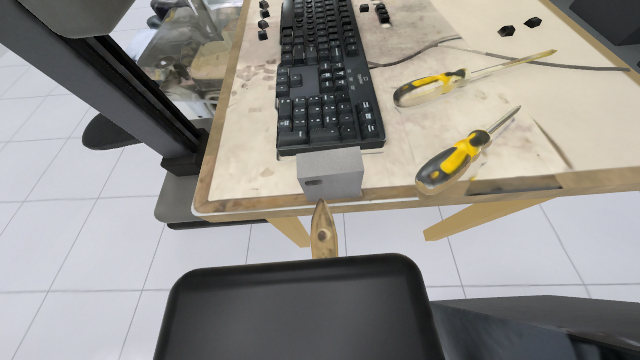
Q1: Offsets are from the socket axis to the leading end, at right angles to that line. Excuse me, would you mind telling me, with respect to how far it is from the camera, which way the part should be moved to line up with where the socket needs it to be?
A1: Nearer the camera
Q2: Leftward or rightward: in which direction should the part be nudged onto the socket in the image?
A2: Leftward
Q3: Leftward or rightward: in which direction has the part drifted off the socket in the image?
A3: Rightward
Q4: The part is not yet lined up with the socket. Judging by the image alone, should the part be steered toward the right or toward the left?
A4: Toward the left
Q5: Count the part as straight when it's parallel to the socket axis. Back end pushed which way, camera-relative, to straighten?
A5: Toward the camera.
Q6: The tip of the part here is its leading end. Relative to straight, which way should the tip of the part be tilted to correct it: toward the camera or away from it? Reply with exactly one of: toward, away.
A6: away
